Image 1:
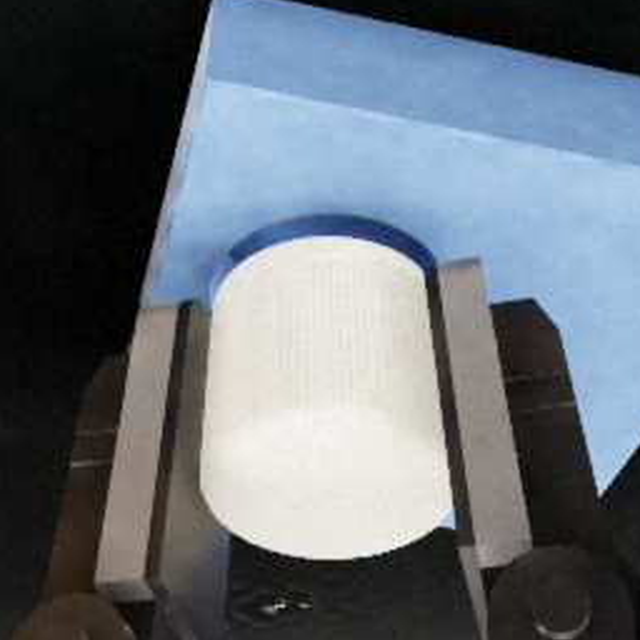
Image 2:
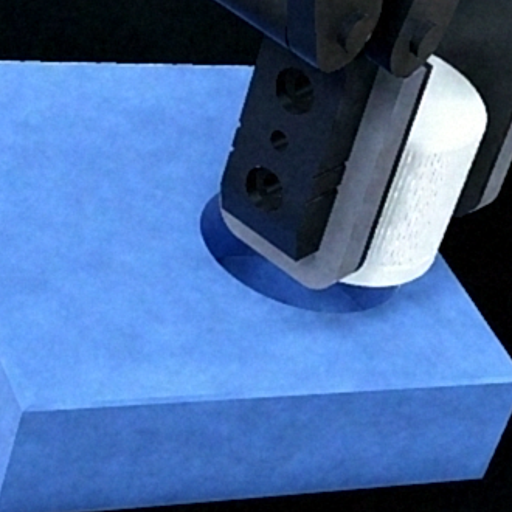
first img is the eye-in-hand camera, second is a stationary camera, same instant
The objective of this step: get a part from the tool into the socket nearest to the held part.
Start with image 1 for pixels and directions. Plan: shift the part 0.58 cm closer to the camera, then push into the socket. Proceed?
No. That move goes the wrong way. Shift the part 0.58 cm farther from the camera. Then guide it straight in.
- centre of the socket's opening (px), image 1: [328, 299]
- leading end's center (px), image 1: [327, 317]
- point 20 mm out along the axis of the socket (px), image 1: [330, 423]
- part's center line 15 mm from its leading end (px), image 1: [329, 415]
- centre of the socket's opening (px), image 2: [302, 245]
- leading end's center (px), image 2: [342, 225]
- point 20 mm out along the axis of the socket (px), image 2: [340, 138]
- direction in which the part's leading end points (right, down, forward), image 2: [-0.27, 0.79, 0.55]
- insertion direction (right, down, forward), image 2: [-0.27, 0.79, 0.55]
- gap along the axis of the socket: 0.81 cm
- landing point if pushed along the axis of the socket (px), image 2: [326, 267]
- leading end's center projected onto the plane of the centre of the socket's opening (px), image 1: [326, 270]

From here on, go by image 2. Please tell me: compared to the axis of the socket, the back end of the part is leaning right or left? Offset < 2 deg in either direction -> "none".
none

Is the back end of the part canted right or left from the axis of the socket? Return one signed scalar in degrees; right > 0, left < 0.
0
